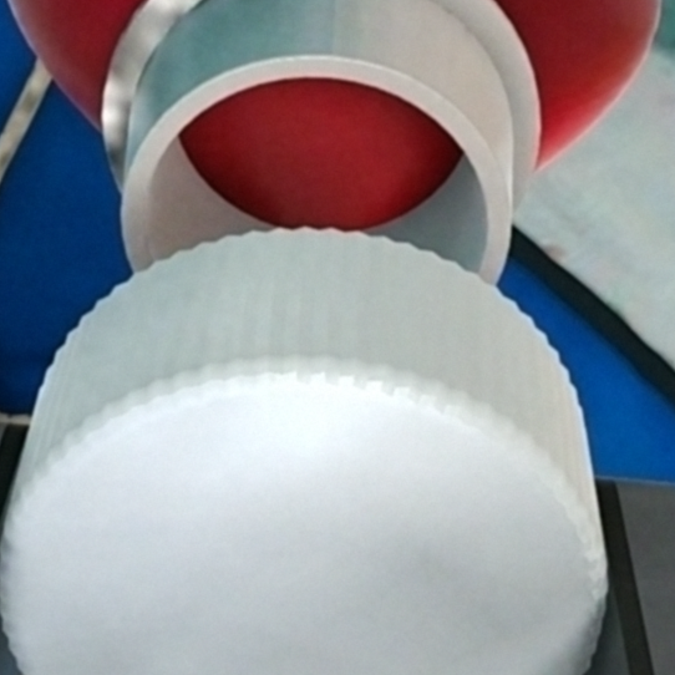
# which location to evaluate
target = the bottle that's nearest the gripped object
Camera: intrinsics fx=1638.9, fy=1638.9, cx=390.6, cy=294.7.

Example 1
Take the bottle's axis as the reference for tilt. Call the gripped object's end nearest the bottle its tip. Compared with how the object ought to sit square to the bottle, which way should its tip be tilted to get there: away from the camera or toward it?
Toward it
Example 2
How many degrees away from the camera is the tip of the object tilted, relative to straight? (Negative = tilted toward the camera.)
2°
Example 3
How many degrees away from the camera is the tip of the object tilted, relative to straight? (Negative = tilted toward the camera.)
2°
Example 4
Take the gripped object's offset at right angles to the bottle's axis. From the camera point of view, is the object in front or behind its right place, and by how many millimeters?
Behind, 4.9 mm
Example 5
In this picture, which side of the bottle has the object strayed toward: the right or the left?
It has strayed toward the right.
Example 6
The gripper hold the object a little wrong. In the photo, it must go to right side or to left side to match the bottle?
Left side
